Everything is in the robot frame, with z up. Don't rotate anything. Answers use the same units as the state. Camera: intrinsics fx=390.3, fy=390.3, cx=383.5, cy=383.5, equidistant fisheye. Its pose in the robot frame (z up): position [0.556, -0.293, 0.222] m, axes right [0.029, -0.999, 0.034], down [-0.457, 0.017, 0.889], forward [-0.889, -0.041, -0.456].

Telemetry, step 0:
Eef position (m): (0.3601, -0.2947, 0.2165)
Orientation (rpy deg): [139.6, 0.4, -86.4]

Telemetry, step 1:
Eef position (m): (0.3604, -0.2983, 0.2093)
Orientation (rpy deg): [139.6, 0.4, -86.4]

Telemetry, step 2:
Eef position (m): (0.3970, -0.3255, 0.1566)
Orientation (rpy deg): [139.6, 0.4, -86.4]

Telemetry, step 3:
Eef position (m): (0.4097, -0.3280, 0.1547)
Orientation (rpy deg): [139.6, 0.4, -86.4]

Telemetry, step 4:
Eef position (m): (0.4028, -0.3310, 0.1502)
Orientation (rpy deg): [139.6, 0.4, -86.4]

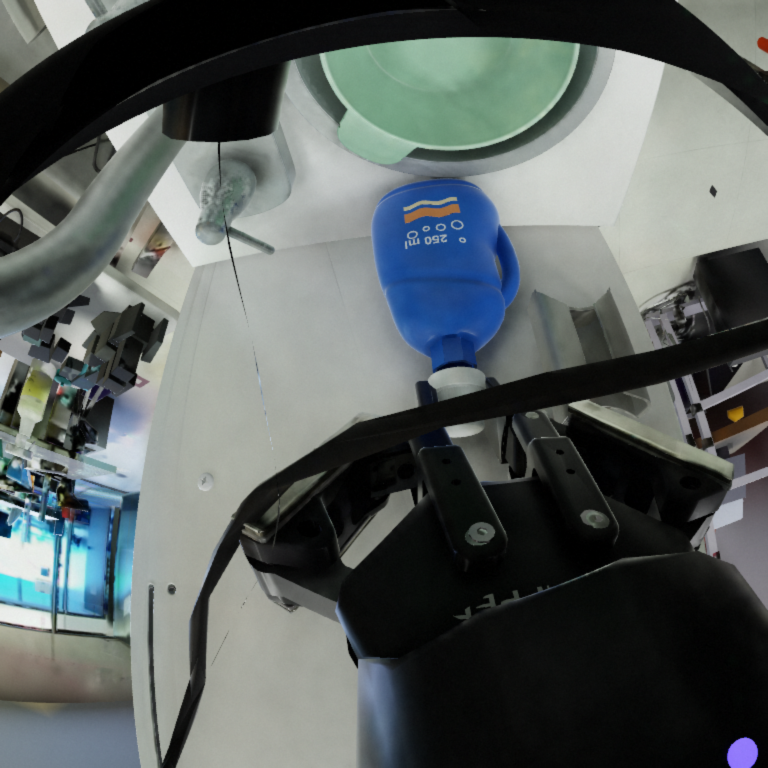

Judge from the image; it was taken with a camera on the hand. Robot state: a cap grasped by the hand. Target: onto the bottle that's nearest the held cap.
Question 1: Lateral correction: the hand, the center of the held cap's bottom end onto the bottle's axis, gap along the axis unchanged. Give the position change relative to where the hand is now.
(0.0038, 0.0011, 0.0000)
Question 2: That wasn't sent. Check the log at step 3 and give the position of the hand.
(0.4097, -0.3280, 0.1547)
